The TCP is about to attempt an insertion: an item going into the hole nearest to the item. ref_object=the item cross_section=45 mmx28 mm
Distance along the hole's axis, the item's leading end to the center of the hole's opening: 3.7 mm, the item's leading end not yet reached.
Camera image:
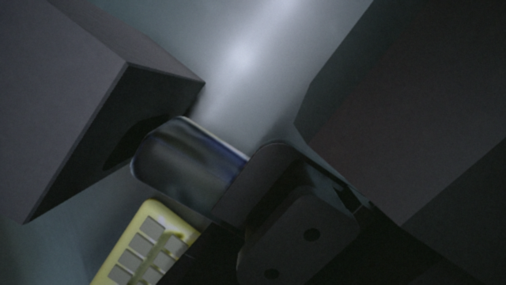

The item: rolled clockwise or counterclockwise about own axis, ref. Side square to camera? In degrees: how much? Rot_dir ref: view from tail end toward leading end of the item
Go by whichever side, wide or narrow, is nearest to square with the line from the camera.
counterclockwise, 30°

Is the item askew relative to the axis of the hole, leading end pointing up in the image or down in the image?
down

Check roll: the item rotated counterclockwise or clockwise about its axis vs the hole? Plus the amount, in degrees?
counterclockwise, 7°

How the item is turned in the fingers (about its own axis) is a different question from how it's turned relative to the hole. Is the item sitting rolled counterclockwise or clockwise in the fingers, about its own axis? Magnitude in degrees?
0°
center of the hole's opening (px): [141, 138]
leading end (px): [153, 137]
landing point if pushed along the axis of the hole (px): [147, 133]
